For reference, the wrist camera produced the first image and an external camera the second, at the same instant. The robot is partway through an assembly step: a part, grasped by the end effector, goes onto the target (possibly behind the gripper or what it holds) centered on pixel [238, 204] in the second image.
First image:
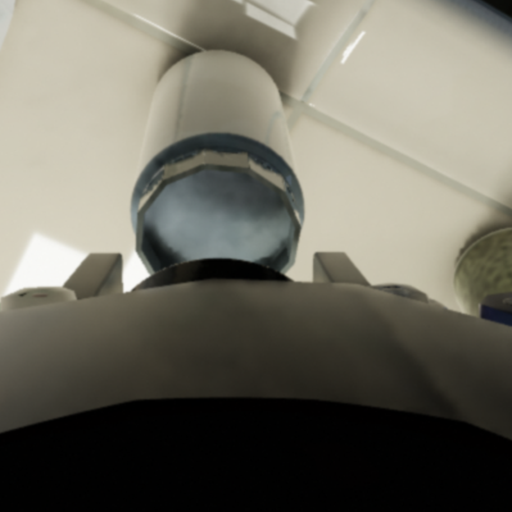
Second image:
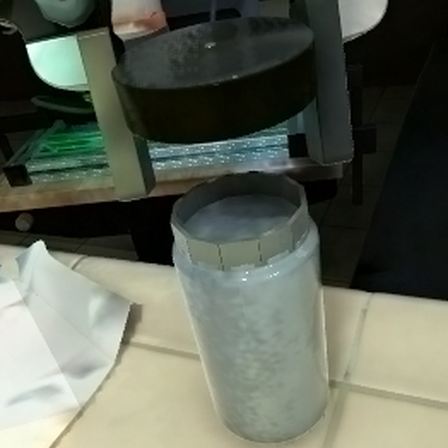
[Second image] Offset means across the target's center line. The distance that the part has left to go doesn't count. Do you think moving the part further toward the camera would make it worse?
Yes
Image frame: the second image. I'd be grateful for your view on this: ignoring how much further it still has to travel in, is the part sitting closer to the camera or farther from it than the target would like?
closer
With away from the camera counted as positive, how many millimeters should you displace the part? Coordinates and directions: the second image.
7 mm
